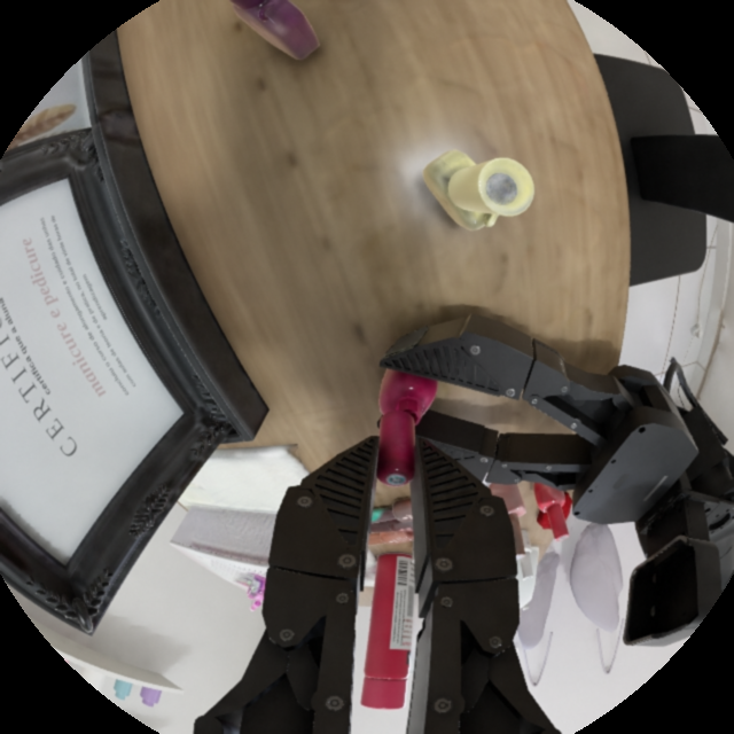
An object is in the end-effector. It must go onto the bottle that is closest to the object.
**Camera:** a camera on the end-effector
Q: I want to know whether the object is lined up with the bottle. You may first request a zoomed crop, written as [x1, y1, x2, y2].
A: [350, 390, 480, 520]
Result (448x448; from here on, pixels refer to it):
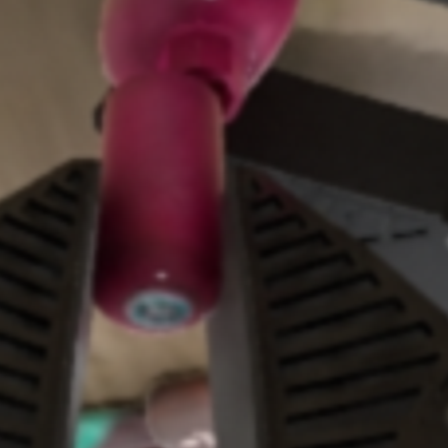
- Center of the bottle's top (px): (200, 99)
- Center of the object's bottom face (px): (162, 110)
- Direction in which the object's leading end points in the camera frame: [0.10, -0.56, 0.82]
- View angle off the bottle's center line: 43°
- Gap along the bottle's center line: 2 mm
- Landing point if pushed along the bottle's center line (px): (162, 103)
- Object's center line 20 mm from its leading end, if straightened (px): (157, 210)

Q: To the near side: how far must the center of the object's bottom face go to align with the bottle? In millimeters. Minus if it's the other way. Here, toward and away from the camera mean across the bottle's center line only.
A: +1

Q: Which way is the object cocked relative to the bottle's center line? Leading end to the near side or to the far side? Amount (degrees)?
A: 1° to the near side

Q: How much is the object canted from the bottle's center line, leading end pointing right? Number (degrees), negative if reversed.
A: 0

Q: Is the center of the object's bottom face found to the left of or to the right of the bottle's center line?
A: Left
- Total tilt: 1°
